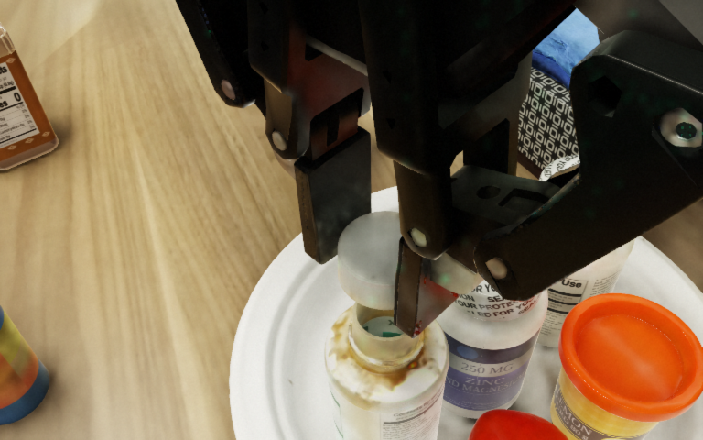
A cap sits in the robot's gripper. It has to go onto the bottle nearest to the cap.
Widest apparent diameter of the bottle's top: 68 px
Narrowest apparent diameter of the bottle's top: 56 px
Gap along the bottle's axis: 24.6 mm
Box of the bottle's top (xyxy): [352, 284, 420, 340]
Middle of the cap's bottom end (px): [385, 271]
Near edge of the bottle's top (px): [385, 340]
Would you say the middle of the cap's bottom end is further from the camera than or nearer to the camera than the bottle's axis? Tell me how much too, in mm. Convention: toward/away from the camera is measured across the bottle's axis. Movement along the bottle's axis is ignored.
3.7 mm nearer
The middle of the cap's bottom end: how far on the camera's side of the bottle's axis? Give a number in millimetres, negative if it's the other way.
3.7
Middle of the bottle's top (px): [386, 311]
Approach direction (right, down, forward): [0.03, 0.69, 0.72]
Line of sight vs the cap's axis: 38°
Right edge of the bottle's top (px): [420, 312]
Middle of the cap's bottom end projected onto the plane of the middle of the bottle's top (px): [384, 321]
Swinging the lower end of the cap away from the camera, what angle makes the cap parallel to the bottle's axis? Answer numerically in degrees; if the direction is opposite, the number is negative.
-1
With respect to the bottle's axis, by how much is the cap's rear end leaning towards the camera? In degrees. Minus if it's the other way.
1
